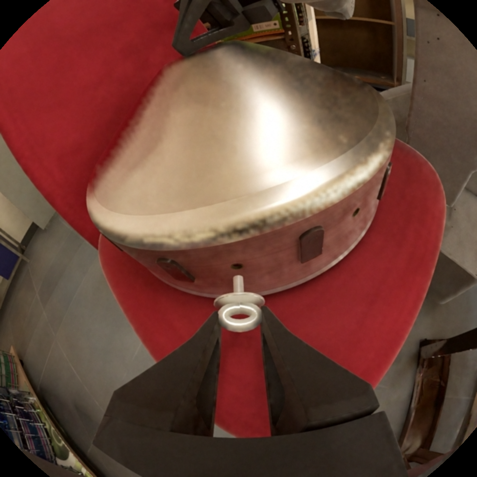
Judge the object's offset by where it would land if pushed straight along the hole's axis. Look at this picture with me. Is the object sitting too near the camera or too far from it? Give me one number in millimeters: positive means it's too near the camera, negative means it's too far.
+2.9 mm

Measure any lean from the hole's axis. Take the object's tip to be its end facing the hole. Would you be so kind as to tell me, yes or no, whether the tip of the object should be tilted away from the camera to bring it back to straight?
No

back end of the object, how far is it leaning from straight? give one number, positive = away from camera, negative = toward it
-6°
